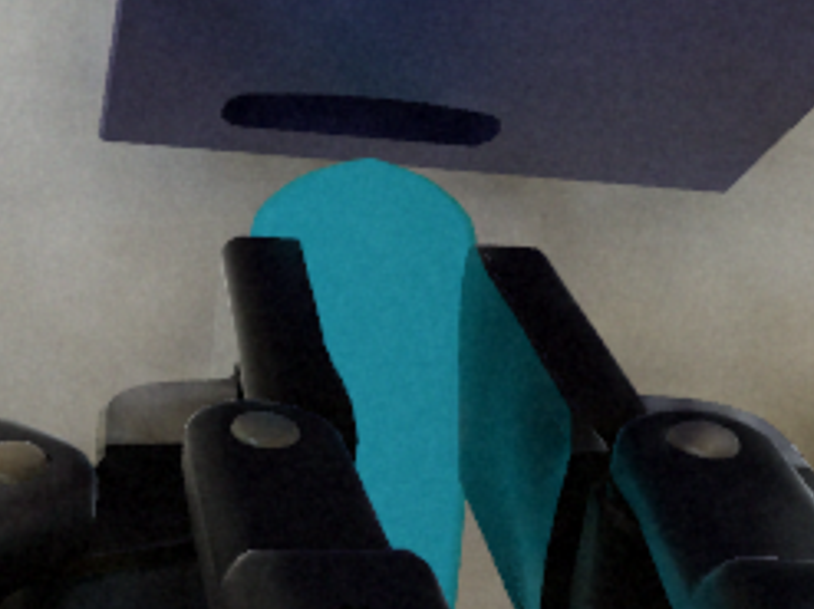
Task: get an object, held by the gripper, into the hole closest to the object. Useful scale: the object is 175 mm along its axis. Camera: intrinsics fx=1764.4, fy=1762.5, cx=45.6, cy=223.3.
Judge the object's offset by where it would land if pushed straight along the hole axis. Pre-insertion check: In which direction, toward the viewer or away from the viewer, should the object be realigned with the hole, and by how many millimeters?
Toward the viewer, 3.8 mm
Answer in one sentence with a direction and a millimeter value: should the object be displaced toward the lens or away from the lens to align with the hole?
It should be displaced 3.8 mm toward the lens.
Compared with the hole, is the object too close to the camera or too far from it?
Too far
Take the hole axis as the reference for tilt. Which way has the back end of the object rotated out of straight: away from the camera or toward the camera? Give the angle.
Away from the camera, 13°
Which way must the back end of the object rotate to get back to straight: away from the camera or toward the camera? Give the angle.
Toward the camera, 13°
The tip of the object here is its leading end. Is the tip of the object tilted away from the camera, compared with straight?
No
